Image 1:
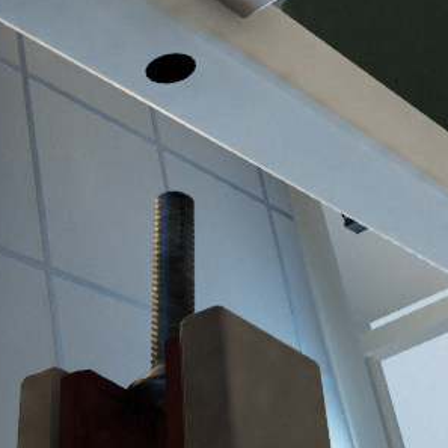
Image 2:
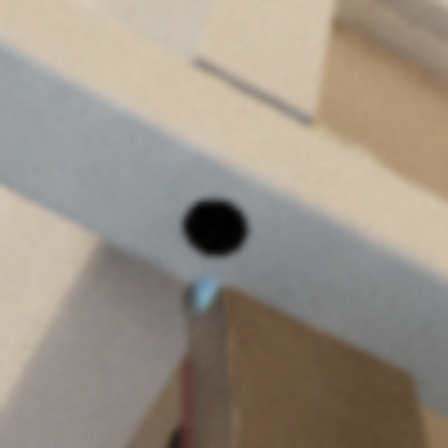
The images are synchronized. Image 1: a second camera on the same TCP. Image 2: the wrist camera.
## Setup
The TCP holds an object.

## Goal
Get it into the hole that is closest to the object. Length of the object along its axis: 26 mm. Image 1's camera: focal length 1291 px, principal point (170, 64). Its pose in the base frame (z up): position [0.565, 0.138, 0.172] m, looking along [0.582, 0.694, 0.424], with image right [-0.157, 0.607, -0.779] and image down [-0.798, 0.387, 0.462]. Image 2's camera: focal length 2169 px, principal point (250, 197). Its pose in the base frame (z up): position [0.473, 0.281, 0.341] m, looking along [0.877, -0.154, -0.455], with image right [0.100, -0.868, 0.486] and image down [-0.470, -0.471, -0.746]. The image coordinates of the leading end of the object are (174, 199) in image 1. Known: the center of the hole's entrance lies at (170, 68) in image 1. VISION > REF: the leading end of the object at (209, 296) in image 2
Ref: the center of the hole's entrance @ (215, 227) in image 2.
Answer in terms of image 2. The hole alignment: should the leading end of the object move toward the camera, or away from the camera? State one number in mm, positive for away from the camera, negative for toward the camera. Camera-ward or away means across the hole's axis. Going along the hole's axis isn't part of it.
2.9
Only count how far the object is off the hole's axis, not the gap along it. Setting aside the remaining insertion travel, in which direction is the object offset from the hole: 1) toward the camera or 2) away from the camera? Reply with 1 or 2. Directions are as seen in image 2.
1
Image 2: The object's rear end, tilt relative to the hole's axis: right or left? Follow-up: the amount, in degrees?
right, 10°
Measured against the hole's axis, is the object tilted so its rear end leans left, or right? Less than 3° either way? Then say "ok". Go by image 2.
right
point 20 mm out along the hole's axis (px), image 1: (198, 206)
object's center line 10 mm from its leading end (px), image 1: (173, 272)
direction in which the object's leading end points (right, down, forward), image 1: [0.01, -0.76, 0.65]
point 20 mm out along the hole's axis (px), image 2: (190, 335)
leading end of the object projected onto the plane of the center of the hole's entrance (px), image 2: (230, 204)
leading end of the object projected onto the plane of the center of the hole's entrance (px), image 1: (151, 79)
